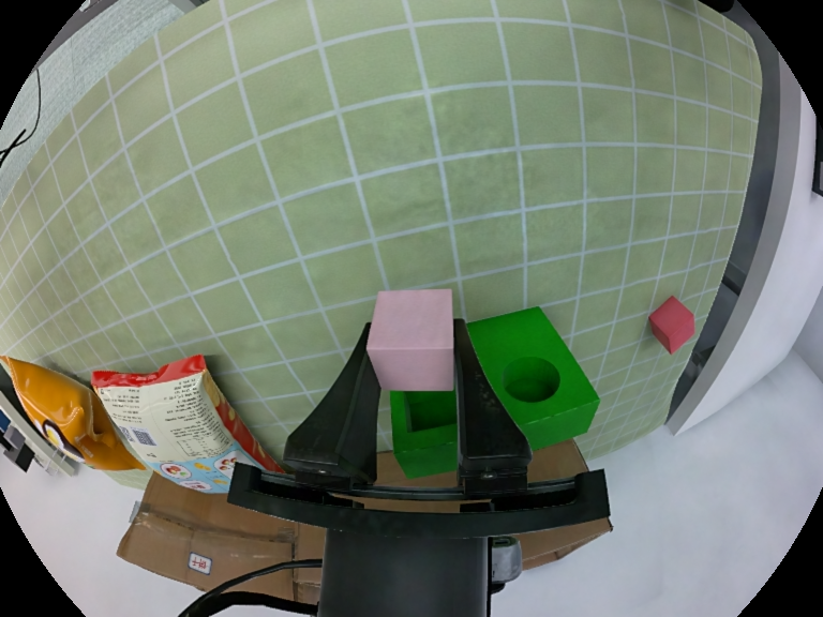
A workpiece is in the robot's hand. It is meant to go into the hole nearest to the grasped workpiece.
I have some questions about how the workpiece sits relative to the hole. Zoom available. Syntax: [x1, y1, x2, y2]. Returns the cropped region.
[330, 260, 550, 480]
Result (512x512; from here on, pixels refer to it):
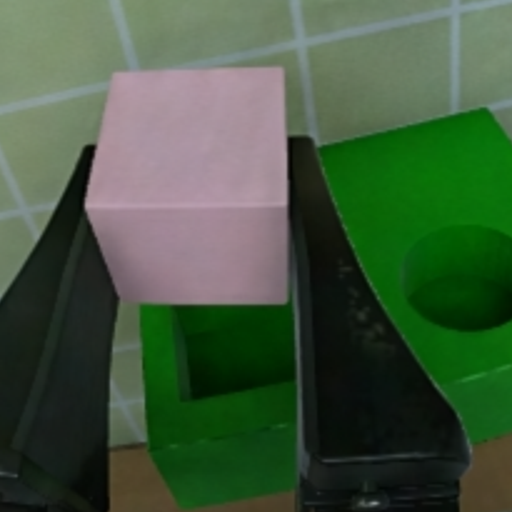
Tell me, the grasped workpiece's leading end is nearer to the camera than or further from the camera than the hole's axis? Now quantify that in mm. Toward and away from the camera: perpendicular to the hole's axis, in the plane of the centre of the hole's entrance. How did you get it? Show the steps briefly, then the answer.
Leading end at (208, 236), hole at (244, 329)
Gap along the axis ≈ 31.9 mm
Pushed straight in, it lands at (230, 322)
Its miss has a component of 9.6 px further from the camera
Scale that way ≈ 3.12 px/mm
Offset = 9.6 / 3.12 = 3.1 mm
Final answer: 3.1 mm further
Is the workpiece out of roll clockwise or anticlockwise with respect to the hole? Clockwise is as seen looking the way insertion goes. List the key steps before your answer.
Across its leading end, its midline runs from (130, 237) to (287, 235)
Matched to the hole, that would run from (129, 249) to (286, 223)
So it's rolled about 11° clockwise
Final answer: Clockwise
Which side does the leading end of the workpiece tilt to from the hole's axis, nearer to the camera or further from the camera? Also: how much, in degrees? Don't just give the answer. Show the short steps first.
If it were straight, the workpiece would be seen about 45° from end-on
It's seen about 35° from end-on
Its tail end leans 45 - 35 = 10° nearer to the camera, so its leading end points further from the camera
Final answer: 10° further
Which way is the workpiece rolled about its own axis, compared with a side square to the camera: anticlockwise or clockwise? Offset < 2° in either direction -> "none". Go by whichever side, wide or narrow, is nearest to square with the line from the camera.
Clockwise
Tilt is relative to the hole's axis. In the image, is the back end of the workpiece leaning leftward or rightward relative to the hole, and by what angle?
Rightward, 3°
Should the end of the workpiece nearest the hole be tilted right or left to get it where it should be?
right
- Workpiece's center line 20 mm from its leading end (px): (198, 180)
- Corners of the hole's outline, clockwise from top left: (168, 290), (301, 262), (331, 371), (179, 402)
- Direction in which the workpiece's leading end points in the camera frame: [0.11, 0.70, 0.71]
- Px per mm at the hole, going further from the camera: 3.2
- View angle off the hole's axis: 37°
